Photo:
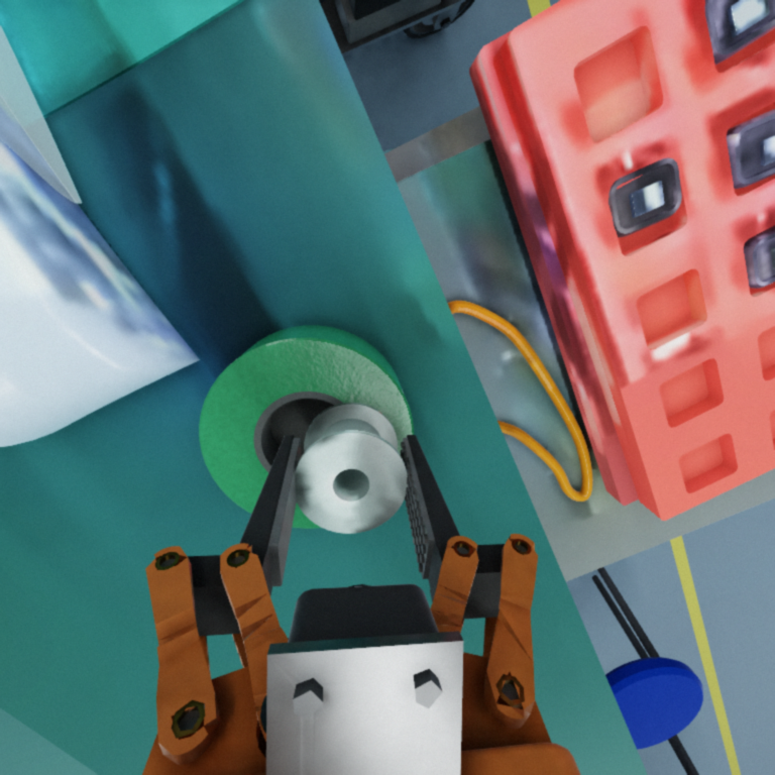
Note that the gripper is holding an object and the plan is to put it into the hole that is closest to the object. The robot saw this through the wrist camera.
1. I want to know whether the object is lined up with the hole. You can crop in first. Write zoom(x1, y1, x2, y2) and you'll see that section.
zoom(250, 300, 520, 570)
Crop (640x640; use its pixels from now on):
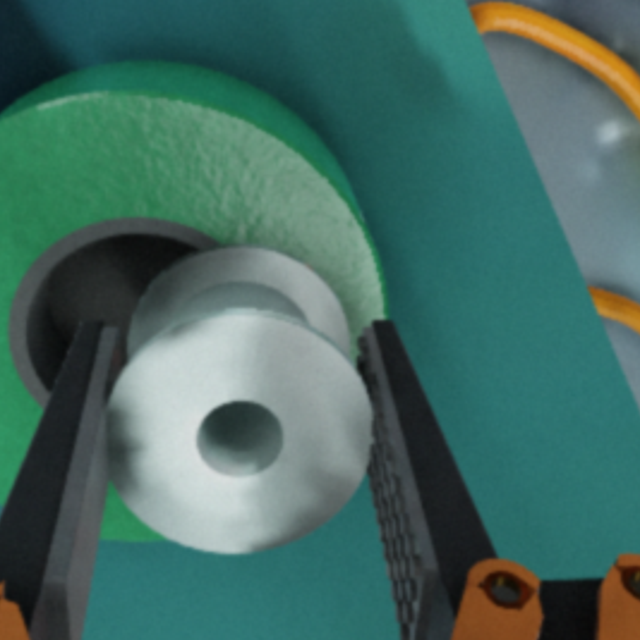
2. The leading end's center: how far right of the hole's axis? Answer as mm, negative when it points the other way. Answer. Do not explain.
+22
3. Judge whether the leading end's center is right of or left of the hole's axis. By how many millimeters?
22 mm right
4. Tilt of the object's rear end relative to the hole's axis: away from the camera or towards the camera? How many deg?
2° towards
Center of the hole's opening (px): (141, 337)
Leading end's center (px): (239, 345)
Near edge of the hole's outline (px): (151, 234)
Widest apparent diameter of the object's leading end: 220 px
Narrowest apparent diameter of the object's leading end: 198 px
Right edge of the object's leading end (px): (347, 355)
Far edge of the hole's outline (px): (132, 433)
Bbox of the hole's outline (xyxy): [26, 233, 253, 433]
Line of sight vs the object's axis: 26°
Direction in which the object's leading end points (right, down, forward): [-0.10, -0.28, 0.95]
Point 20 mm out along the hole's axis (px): (131, 382)
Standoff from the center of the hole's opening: 3 mm
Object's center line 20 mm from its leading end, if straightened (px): (239, 391)
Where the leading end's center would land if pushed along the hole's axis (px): (239, 339)
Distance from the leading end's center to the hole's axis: 22 mm
